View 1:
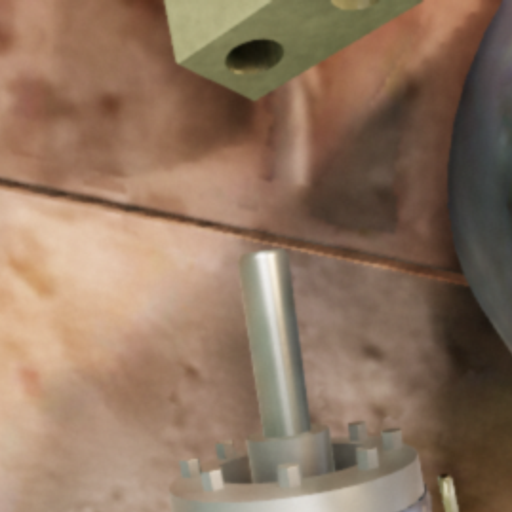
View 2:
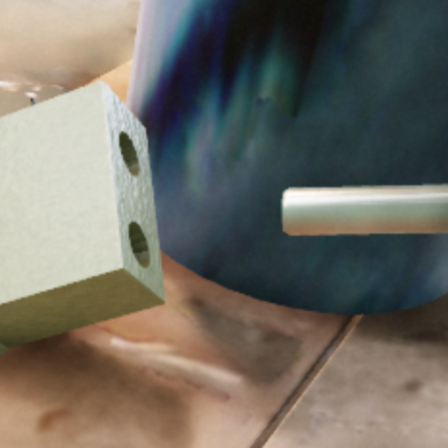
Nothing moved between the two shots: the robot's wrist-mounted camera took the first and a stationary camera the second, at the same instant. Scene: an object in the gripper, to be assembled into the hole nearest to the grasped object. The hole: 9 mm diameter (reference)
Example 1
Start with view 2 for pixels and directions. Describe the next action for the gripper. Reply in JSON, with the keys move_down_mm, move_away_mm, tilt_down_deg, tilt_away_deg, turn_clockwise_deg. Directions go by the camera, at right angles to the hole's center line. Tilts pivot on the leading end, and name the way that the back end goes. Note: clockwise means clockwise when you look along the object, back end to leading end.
{"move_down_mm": -1.8, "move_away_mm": 3.8, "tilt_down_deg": -16, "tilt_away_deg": -5, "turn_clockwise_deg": 0}
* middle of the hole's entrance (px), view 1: (254, 57)
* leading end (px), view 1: (261, 251)
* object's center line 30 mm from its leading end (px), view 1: (289, 444)
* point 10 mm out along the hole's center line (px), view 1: (266, 124)
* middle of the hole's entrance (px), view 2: (139, 244)
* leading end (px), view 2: (284, 211)
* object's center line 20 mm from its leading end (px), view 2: (403, 209)
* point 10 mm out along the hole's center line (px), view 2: (189, 229)
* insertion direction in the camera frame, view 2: [-0.91, 0.24, 0.34]
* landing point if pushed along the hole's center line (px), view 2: (135, 256)
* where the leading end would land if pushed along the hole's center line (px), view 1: (227, 63)

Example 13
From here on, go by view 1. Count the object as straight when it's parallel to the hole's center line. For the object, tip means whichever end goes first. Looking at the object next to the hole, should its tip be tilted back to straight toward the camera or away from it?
Its tip should be tilted back away from the camera.

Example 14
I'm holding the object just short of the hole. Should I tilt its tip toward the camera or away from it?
Away from the camera.
